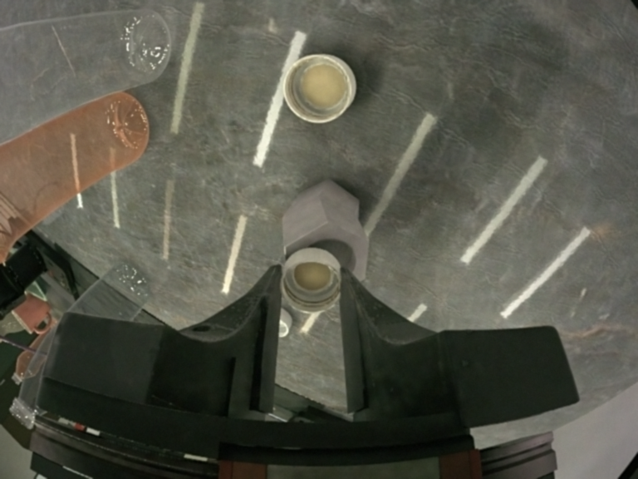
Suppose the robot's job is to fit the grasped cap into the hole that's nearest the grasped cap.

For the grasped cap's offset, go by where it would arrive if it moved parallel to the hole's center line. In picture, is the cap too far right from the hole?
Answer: No
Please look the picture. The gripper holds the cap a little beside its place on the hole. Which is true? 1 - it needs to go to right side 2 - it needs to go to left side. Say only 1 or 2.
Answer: 1
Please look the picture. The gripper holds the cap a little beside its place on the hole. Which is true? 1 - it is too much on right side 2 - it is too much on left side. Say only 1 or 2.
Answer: 2
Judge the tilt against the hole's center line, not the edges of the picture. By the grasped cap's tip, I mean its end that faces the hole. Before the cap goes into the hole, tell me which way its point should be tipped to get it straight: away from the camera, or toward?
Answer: Toward
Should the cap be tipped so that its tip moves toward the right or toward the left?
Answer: Its tip should move toward the left.
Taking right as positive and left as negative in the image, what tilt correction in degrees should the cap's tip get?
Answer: -7°
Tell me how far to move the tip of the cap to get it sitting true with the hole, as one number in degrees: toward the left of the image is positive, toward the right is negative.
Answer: 7°
